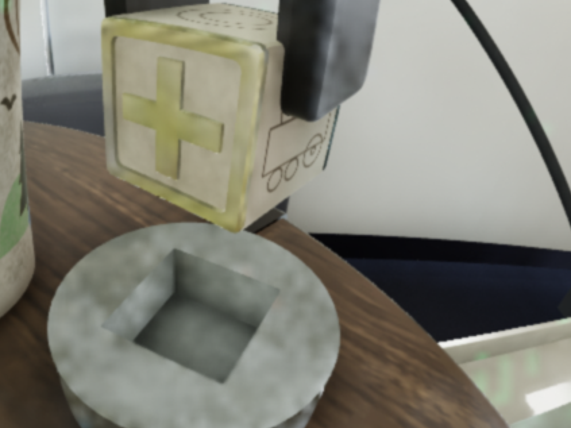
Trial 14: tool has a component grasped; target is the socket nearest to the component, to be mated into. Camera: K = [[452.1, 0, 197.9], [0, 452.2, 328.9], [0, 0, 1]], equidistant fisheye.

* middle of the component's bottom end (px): [220, 169]
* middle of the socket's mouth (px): [195, 306]
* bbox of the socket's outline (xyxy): [100, 248, 281, 384]
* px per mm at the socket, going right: 4.1
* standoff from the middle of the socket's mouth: 38 mm
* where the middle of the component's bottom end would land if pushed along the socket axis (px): [208, 310]
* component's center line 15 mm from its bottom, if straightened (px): [226, 95]

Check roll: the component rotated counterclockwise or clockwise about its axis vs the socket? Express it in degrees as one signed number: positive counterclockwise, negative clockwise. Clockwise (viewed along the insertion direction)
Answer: -10

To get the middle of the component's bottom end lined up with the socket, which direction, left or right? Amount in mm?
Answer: 3 mm left

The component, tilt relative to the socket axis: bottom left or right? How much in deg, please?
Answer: 1° left

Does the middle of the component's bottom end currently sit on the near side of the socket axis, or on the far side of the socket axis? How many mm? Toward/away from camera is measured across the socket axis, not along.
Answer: 1 mm to the near side

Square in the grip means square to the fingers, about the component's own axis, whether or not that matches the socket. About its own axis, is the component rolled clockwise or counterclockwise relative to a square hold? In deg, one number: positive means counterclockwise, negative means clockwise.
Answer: 0

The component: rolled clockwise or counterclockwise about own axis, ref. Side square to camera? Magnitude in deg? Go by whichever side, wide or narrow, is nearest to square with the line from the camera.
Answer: 34° clockwise
